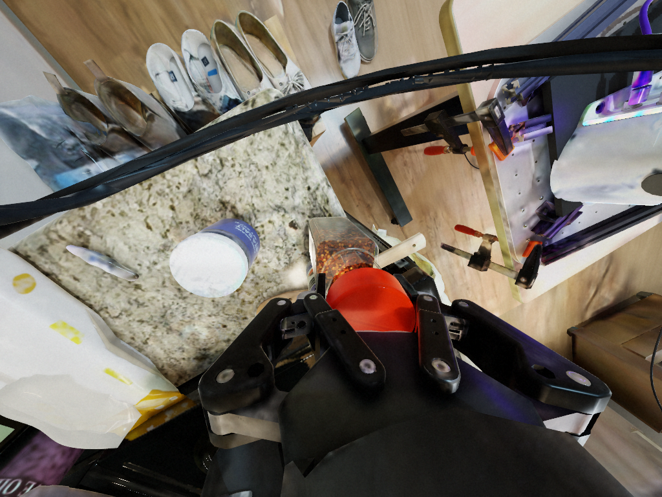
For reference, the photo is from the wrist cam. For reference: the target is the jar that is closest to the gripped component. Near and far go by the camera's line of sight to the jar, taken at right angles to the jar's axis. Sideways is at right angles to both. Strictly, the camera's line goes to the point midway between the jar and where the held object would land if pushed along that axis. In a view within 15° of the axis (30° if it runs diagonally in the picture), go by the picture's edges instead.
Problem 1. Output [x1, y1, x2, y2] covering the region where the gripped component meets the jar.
[310, 250, 440, 380]
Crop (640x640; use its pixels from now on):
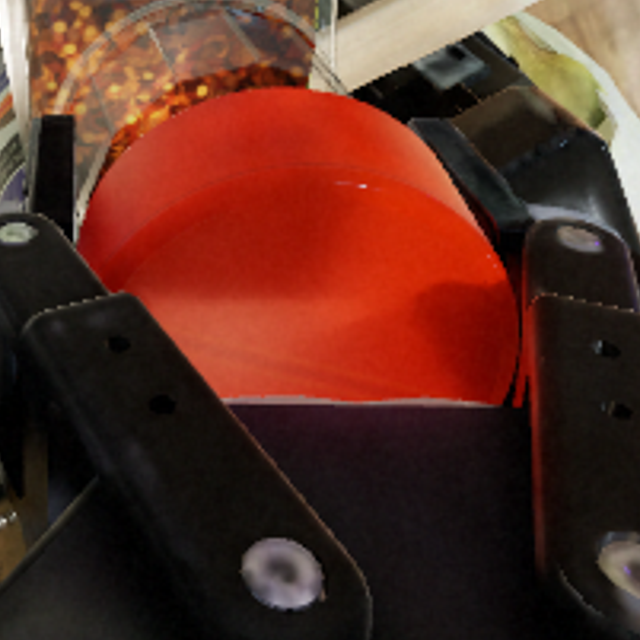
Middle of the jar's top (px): (235, 200)
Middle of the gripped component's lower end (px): (268, 259)
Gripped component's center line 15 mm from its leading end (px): (286, 330)
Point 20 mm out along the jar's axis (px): (279, 281)
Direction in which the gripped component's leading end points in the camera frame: [0.00, -0.36, 0.93]
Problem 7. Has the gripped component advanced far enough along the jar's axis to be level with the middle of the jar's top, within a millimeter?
No
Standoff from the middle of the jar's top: 12 mm
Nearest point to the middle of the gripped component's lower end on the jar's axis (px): (261, 247)
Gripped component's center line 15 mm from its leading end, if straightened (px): (306, 330)
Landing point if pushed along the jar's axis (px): (242, 211)
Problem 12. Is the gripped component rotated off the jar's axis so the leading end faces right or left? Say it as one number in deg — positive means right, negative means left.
9
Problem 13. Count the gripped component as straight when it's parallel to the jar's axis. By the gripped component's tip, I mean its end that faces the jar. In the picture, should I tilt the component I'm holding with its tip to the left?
Yes
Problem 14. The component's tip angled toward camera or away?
away
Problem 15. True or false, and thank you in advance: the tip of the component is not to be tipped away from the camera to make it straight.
True
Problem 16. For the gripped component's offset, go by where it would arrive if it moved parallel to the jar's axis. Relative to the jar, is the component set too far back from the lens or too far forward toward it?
Too far back from the lens, 3 mm.
